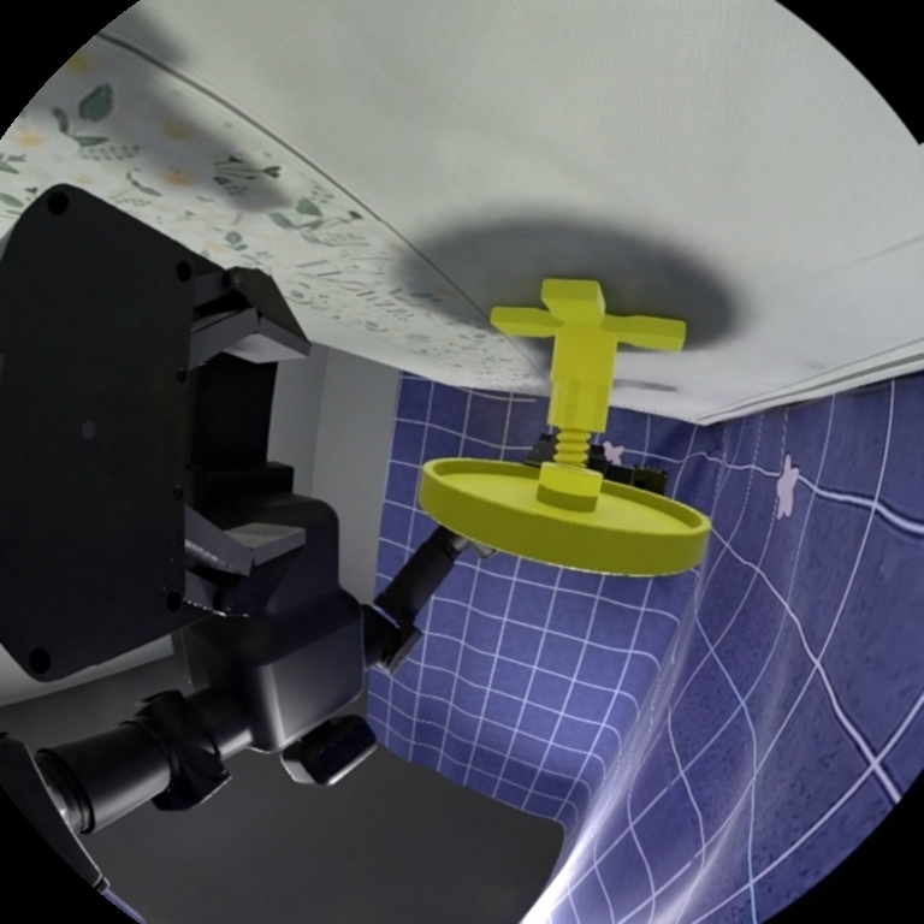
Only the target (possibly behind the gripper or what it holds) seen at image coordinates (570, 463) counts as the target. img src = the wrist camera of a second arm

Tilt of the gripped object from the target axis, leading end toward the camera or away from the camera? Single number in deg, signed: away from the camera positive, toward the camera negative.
-1
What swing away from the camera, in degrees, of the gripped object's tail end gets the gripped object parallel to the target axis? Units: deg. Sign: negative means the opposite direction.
-1
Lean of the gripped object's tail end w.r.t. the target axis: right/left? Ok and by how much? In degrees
left, 2°
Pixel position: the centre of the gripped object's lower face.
(572, 468)
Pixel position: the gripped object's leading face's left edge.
(542, 462)
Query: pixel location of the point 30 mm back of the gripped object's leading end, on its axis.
(563, 512)
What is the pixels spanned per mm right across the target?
1.5
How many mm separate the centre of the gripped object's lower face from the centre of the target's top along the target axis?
2.8 mm
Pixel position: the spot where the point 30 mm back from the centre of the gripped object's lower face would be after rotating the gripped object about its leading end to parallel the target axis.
(564, 512)
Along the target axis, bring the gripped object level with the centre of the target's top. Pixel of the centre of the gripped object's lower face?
(573, 464)
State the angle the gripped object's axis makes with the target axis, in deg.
2°
